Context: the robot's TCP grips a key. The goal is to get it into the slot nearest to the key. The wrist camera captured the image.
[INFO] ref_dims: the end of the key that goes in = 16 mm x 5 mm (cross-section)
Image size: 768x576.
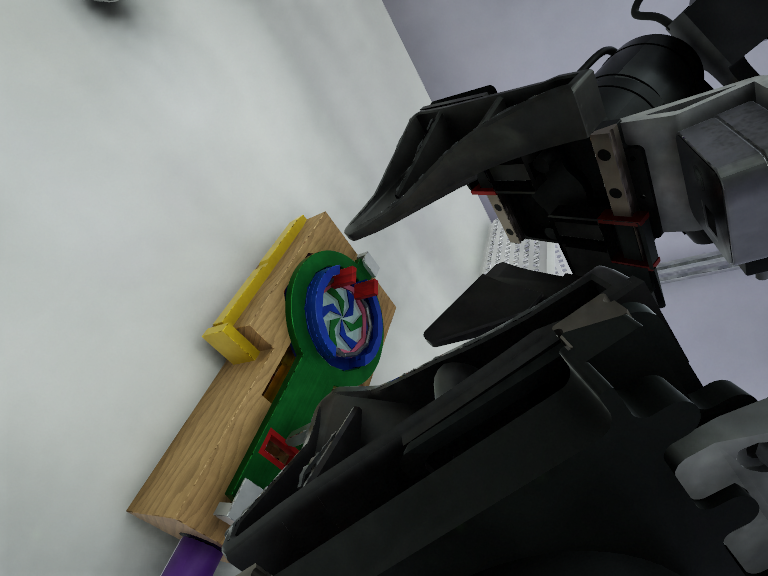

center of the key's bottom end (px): [295, 450]
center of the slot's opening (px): [281, 452]
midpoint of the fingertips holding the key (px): [371, 407]
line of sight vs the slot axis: 41°
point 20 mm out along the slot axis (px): [312, 452]
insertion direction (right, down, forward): [-0.81, 0.22, 0.54]
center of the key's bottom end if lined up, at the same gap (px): [291, 452]
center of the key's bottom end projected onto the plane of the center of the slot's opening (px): [285, 450]
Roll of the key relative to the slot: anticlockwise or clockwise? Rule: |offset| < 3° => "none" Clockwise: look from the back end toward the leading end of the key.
clockwise
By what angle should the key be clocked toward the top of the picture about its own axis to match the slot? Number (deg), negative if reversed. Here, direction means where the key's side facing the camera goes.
-16
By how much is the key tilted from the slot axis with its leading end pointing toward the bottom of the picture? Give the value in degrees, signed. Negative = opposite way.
15
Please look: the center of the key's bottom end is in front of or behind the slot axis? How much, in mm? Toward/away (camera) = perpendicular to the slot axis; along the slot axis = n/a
behind, 2.4 mm
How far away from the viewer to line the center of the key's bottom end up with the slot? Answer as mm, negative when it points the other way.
-2.4
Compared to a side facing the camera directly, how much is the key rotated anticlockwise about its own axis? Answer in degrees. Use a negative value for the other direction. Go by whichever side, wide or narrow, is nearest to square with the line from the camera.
28
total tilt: 16°
